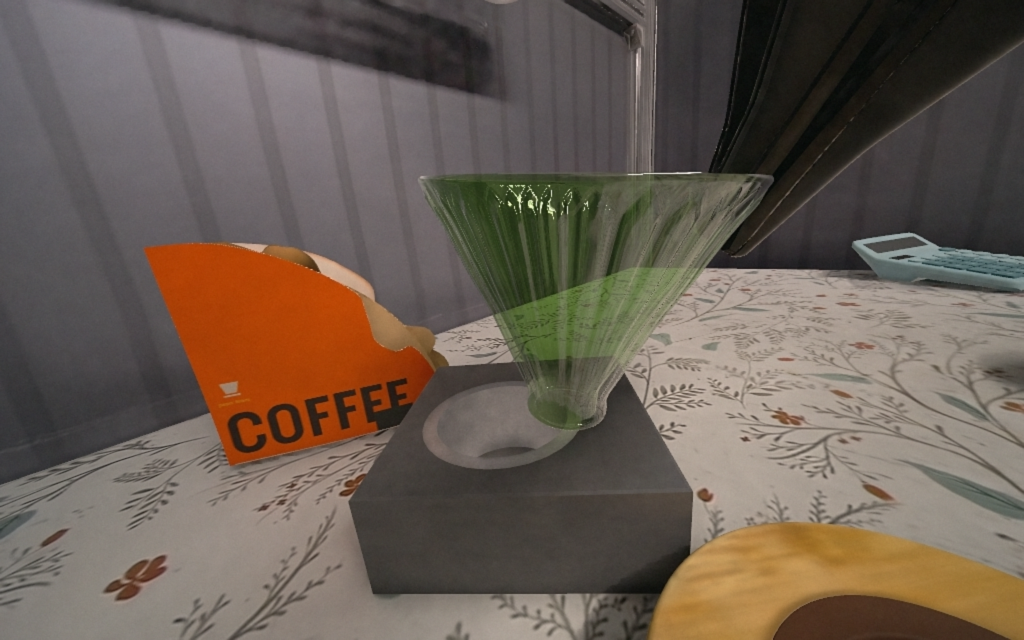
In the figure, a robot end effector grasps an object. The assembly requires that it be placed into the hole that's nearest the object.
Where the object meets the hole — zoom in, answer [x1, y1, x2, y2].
[330, 100, 810, 580]
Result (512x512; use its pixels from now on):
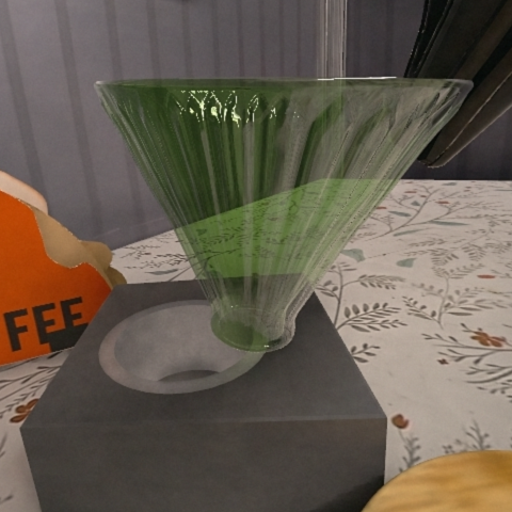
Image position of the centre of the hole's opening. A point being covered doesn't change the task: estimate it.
(183, 336)
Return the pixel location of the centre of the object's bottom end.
(251, 327)
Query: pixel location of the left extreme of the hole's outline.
(115, 342)
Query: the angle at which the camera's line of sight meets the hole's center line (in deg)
59.5
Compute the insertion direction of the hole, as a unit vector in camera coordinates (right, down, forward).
[0.10, 0.96, 0.27]
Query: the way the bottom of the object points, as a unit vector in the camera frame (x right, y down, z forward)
[0.00, 0.93, 0.36]
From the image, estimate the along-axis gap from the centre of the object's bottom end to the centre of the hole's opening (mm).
3.3
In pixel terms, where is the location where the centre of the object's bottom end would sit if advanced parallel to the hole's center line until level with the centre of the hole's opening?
(252, 335)
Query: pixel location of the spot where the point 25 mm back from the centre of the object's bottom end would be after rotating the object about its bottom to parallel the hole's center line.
(247, 261)
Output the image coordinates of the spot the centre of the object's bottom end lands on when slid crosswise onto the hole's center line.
(182, 328)
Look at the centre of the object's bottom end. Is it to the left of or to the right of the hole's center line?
right
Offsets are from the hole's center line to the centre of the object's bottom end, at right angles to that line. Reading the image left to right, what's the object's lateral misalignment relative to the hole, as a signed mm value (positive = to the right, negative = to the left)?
+25.1 mm
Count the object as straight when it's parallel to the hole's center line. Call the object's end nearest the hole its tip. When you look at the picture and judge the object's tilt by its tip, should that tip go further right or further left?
The tip should go further right.
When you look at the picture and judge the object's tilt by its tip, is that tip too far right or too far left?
The tip is too far left.
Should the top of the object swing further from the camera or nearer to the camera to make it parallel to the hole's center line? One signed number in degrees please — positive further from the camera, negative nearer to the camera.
5.2
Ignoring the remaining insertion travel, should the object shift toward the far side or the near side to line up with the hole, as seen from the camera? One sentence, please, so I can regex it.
It should shift toward the far side.
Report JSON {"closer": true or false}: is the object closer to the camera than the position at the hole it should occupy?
{"closer": true}
